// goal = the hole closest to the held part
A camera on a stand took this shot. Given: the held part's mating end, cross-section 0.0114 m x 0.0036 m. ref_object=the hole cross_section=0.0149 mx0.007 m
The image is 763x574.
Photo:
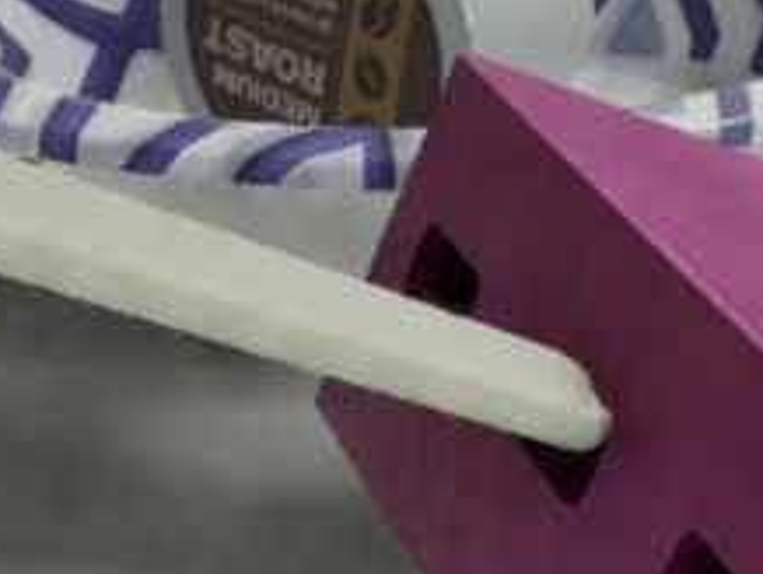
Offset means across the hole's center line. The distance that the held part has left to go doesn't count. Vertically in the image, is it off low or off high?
High

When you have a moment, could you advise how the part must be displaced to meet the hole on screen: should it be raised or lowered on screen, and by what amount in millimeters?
Lowered, 2 mm

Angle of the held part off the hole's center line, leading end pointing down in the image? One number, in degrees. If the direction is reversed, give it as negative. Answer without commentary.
+3

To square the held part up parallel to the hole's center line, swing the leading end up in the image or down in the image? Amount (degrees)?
up, 3°

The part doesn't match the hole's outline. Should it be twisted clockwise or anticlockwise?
anticlockwise

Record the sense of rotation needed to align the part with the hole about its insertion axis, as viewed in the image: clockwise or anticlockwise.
anticlockwise

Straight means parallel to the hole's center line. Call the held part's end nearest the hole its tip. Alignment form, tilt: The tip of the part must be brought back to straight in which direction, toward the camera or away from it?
The tip must be brought back 2° away from the camera.

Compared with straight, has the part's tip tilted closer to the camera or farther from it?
Closer to the camera.

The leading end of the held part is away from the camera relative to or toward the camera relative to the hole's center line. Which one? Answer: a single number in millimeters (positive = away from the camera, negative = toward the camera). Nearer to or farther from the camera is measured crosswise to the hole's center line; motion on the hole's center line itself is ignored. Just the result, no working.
-5

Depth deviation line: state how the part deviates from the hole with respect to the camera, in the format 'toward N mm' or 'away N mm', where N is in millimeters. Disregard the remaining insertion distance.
toward 5 mm

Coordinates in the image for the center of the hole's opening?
(558,430)

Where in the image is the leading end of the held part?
(593,409)

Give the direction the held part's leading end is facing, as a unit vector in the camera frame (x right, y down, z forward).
[0.79, 0.26, 0.55]

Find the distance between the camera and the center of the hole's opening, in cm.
17.6 cm

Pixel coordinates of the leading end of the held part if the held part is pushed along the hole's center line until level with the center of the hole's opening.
(596,410)
